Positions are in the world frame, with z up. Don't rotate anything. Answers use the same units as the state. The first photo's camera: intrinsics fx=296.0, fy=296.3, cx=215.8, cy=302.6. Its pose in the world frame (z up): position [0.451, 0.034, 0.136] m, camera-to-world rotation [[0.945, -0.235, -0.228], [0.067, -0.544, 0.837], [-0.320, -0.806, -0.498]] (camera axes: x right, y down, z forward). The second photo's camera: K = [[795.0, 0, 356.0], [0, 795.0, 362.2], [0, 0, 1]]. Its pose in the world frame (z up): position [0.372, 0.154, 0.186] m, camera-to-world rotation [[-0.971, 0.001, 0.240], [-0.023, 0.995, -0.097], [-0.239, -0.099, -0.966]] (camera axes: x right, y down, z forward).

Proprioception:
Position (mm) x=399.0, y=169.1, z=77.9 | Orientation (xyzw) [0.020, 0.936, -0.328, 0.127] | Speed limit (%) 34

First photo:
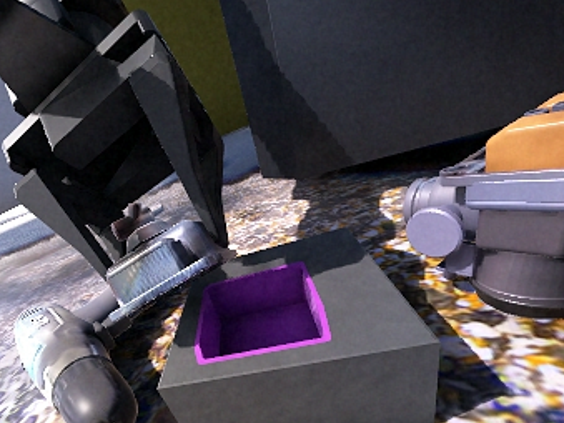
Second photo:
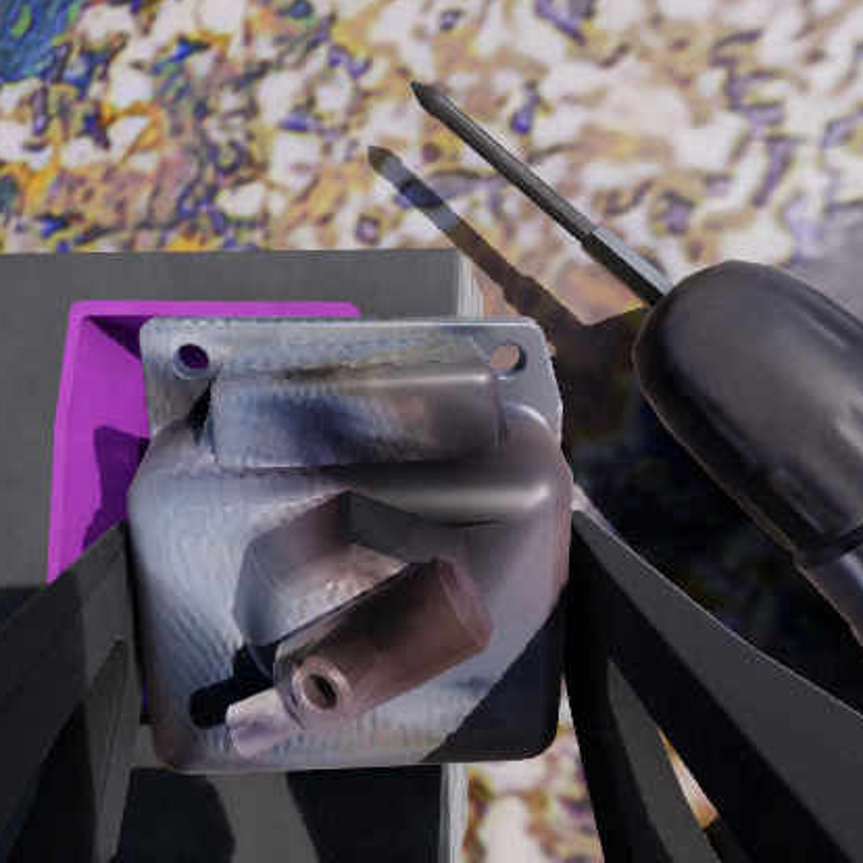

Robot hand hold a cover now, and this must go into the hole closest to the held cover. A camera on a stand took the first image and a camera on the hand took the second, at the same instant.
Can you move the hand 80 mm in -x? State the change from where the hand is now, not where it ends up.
x=-80.0, y=0.0, z=0.0
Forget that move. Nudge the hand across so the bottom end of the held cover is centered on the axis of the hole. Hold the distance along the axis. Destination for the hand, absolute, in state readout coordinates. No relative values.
x=432.3, y=166.8, z=77.9
